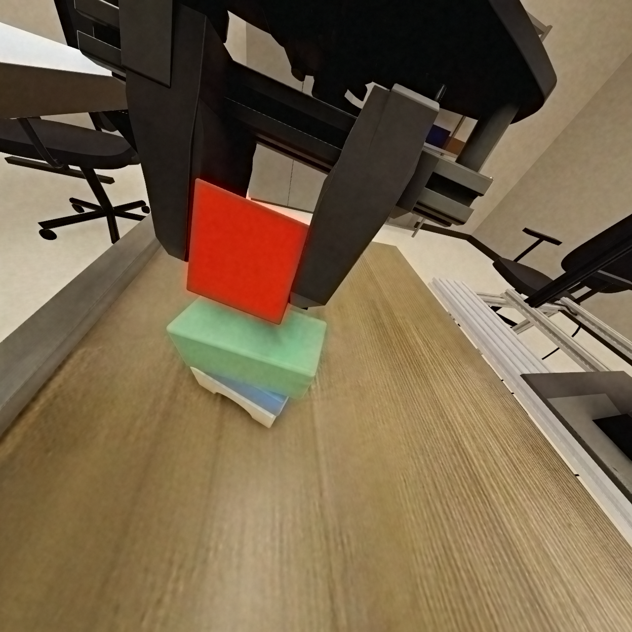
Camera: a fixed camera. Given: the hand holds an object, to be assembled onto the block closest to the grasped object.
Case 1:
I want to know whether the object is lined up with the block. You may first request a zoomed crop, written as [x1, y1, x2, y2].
[30, 120, 330, 420]
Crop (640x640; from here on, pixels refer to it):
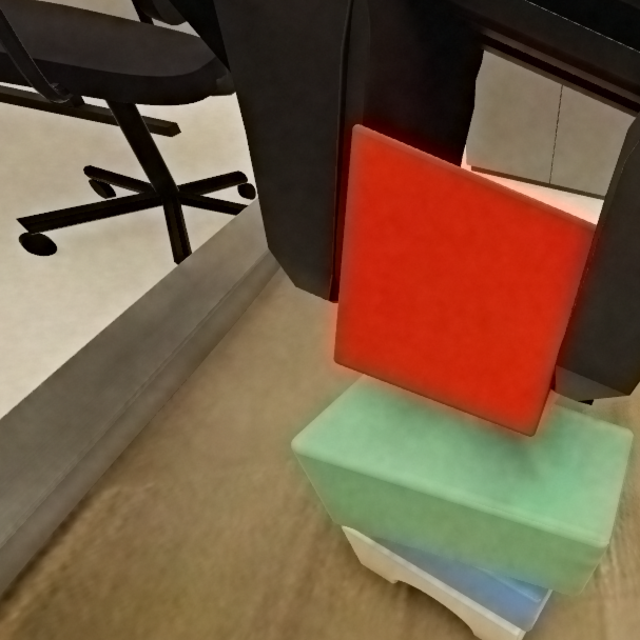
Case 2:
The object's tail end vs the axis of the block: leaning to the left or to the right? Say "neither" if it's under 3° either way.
right
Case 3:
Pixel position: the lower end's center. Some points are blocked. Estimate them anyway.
(475, 372)
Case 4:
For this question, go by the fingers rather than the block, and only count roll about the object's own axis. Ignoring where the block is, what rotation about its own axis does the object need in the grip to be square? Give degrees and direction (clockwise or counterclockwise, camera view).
2° clockwise
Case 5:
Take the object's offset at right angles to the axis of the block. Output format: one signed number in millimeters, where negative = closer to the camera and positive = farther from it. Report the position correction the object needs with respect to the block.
-1.9
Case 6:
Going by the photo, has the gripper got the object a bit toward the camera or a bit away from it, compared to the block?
A bit away from the camera, 1.9 mm.
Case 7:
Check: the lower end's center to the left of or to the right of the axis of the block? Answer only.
left
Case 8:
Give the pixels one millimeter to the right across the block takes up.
5.3
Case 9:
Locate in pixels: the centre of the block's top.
(485, 434)
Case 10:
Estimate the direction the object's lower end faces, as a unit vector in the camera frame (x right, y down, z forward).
[-0.36, 0.84, 0.40]
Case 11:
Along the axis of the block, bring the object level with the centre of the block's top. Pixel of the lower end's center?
(475, 427)
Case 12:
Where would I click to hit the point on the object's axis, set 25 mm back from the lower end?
(512, 220)
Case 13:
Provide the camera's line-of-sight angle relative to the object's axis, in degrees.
66°
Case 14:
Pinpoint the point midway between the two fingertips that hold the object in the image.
(480, 345)
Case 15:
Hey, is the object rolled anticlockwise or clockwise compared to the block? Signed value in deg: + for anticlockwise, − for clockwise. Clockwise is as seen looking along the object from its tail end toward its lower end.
-1
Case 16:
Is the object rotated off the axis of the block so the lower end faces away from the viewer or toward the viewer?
toward
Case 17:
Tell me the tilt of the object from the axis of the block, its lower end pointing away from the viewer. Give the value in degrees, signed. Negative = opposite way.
-19
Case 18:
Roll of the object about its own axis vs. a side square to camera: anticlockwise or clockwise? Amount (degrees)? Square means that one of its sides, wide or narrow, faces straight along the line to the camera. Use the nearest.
clockwise, 18°
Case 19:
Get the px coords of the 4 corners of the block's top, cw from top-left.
(283, 442), (387, 345), (637, 428), (611, 548)
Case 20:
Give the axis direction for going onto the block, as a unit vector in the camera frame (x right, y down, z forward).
[-0.25, 0.65, 0.72]
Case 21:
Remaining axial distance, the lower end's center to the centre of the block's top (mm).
14.8 mm
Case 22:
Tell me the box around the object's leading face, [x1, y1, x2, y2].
[331, 325, 570, 440]
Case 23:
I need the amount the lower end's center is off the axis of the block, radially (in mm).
2.8 mm
